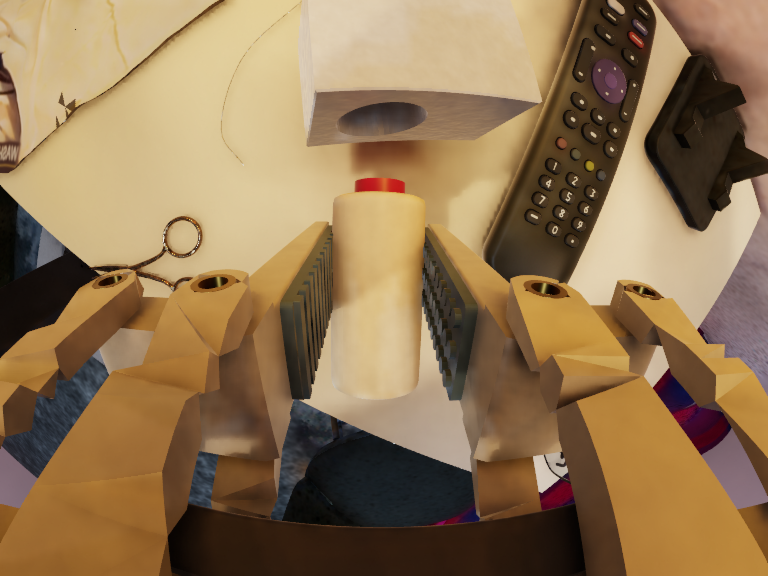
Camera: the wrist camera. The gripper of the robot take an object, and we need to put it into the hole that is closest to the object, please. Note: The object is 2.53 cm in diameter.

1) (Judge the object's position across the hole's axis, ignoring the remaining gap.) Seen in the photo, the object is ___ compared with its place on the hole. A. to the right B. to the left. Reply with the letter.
B
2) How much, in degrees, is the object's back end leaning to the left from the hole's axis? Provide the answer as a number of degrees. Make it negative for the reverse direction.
9
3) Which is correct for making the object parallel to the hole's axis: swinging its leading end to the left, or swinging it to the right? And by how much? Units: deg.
9 degrees left
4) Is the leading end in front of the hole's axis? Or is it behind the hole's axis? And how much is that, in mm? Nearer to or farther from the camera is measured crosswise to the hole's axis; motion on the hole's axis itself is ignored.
1.8 mm in front
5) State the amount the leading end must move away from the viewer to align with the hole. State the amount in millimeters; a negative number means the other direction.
1.8
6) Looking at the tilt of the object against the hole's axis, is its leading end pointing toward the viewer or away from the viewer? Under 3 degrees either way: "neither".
neither
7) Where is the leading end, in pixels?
(379,183)
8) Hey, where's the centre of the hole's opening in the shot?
(381,121)
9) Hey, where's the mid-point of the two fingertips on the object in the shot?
(377,257)
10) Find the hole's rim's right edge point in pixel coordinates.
(427,115)
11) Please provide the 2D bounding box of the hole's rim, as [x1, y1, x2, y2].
[335, 102, 427, 136]
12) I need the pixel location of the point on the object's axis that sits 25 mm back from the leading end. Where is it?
(377,273)
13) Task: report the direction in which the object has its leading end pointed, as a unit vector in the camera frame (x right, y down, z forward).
[0.03, -0.99, -0.10]
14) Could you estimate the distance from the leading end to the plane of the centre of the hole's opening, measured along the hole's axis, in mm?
18.9
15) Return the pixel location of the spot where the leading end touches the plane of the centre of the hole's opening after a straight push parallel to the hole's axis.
(371,120)
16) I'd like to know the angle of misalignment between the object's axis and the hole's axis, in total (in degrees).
9
